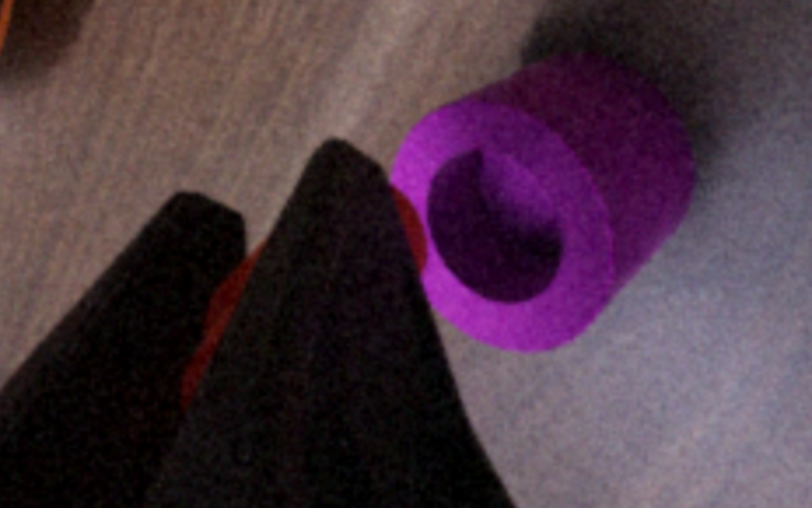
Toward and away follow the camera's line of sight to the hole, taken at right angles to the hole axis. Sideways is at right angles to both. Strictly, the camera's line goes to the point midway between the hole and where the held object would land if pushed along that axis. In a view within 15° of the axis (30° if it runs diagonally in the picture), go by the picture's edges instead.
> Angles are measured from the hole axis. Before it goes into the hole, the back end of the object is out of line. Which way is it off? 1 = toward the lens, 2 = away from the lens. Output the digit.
1
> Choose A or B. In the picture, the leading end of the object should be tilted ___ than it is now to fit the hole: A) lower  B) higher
A
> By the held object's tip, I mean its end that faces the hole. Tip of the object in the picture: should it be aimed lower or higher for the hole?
lower
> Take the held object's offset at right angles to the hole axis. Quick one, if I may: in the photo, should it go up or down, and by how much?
Down, 7.9 mm
